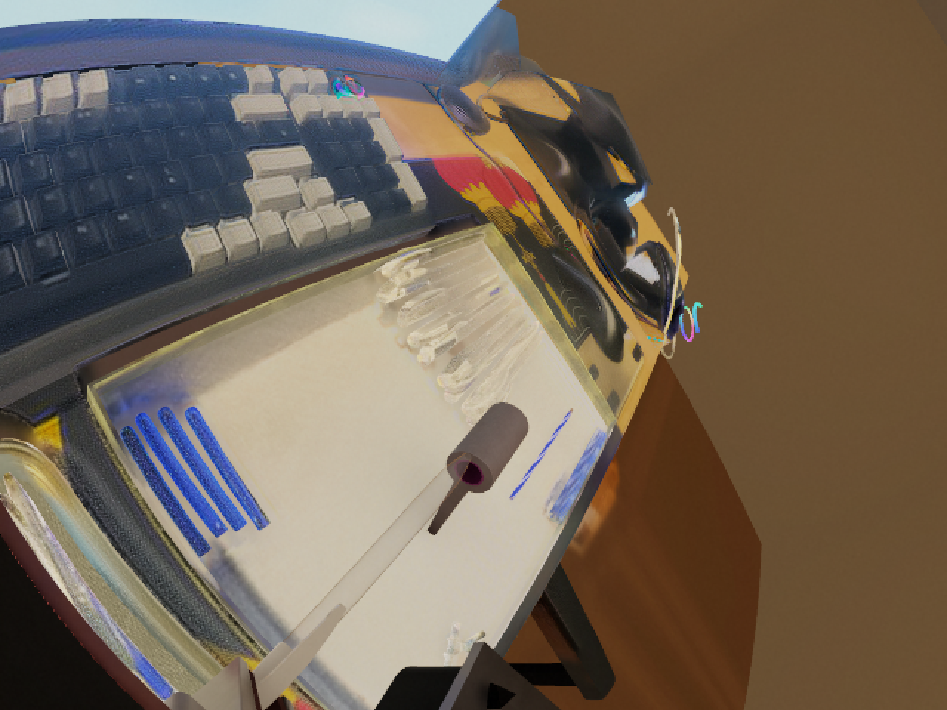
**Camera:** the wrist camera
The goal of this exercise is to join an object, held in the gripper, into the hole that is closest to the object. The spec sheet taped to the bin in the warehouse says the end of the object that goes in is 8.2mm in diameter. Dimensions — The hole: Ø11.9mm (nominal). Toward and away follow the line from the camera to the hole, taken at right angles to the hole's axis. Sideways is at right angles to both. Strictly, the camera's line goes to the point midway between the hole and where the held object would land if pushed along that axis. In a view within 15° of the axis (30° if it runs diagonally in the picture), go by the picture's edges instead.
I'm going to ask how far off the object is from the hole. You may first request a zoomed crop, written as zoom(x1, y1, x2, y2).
zoom(410, 410, 560, 560)
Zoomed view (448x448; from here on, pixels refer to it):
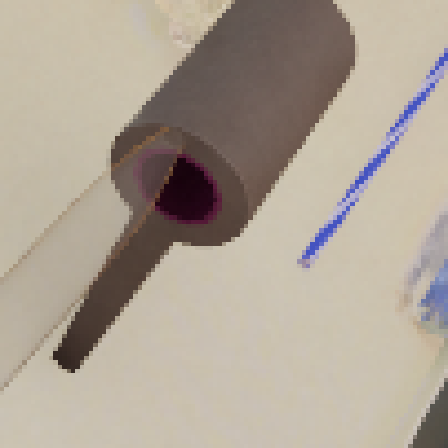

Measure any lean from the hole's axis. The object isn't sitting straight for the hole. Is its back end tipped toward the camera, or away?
Away

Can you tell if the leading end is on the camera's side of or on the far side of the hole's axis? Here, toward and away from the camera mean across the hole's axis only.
camera's side

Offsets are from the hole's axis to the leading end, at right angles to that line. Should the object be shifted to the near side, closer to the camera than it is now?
No

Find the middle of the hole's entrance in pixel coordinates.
(177, 187)

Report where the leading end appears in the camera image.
(173, 137)

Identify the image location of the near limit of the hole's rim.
(195, 165)

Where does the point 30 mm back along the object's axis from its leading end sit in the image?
(44, 285)

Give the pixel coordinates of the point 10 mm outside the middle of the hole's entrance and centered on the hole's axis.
(142, 231)

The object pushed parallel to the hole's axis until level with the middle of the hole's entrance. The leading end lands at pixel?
(180, 129)
